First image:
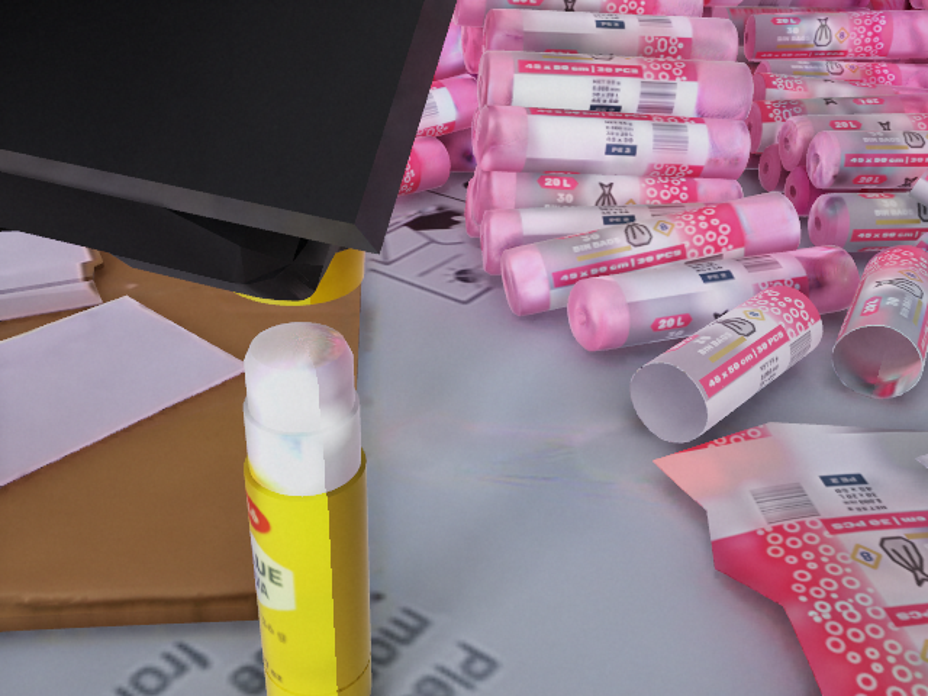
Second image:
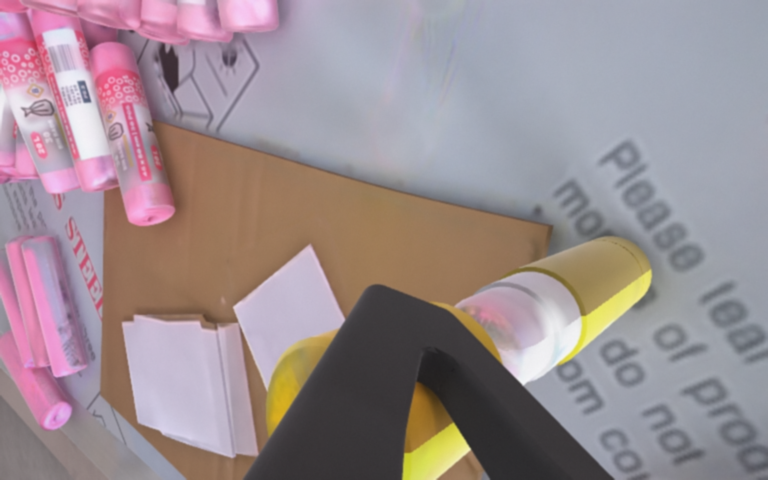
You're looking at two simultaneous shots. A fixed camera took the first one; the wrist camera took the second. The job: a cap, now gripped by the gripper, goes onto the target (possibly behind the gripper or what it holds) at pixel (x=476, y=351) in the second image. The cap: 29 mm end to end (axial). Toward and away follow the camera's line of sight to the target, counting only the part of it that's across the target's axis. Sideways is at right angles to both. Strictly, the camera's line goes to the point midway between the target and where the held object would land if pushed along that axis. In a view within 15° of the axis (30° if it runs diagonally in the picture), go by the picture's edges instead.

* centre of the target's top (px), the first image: (297,338)
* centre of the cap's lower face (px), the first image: (292,270)
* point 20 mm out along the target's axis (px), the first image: (291,240)
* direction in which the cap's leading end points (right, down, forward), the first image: [-0.08, 0.85, 0.52]
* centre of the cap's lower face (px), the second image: (437,374)
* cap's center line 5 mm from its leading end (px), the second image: (422,382)
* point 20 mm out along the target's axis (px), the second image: (418,384)
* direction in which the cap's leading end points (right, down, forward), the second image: [0.59, -0.07, 0.80]
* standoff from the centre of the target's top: 14 mm
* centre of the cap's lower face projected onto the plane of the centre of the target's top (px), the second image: (476,351)
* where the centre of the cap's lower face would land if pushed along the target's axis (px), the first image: (296,338)
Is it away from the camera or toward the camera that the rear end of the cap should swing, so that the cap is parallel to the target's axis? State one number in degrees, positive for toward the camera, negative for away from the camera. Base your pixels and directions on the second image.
-3
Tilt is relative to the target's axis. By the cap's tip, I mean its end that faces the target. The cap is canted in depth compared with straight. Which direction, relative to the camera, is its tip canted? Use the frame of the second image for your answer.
Away from the camera
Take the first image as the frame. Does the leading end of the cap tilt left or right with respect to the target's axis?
left
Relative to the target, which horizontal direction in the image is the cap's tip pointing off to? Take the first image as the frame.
Left
